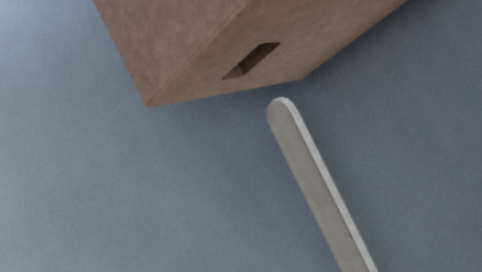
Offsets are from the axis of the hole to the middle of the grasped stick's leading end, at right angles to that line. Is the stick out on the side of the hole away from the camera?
No
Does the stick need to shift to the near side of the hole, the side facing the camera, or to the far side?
far
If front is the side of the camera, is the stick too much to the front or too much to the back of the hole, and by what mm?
Too much to the front, 3.6 mm.
